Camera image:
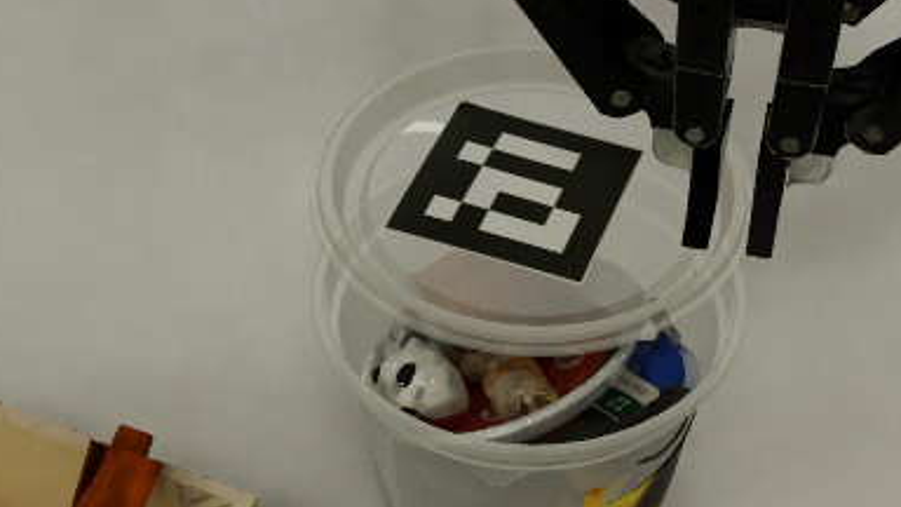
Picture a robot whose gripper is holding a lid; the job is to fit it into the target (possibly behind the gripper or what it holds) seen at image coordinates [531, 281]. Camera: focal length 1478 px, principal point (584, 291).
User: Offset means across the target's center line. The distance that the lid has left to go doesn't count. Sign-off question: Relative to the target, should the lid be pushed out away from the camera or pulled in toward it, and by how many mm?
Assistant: In toward the camera, 23.6 mm
